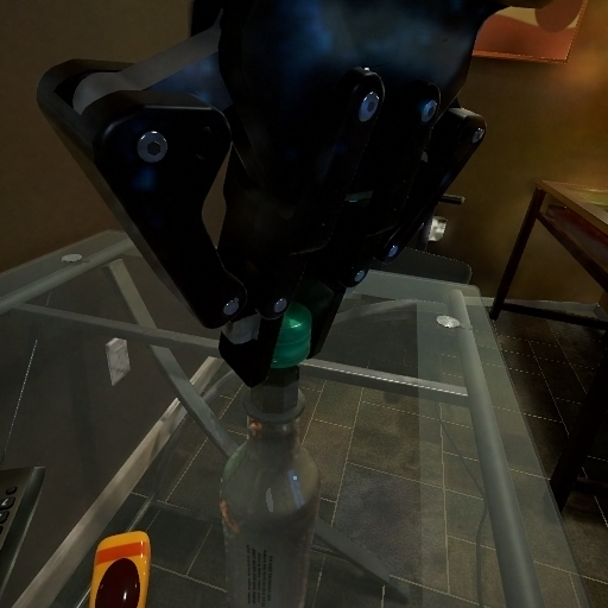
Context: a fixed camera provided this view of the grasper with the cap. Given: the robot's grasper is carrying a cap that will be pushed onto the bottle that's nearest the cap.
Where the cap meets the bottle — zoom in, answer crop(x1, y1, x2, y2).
crop(210, 290, 330, 410)
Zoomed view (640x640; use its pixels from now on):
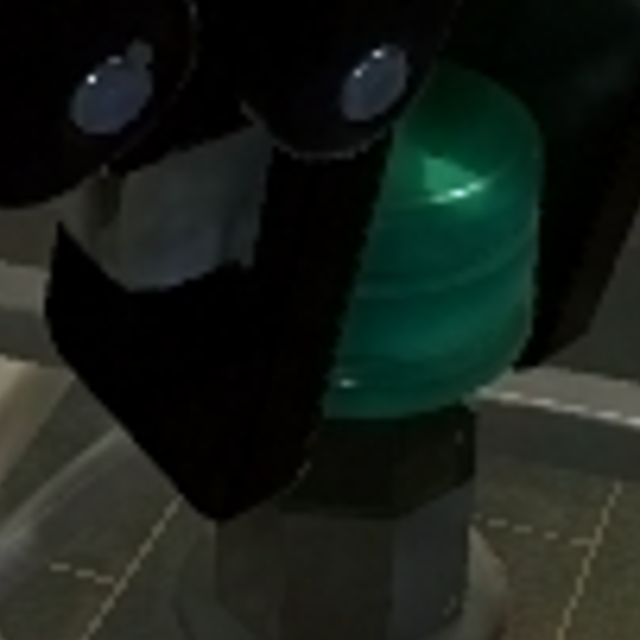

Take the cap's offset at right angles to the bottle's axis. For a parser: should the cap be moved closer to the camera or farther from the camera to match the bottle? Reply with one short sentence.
It should be moved closer to the camera.

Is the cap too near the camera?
No

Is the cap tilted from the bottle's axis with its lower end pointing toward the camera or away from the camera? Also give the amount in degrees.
0 degrees

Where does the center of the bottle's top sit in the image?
(350, 436)

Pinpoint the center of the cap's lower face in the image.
(358, 317)

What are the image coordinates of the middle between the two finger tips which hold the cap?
(337, 350)

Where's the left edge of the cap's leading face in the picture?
(184, 310)

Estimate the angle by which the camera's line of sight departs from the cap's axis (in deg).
56 degrees

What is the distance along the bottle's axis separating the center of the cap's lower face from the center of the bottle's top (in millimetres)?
9.7 mm
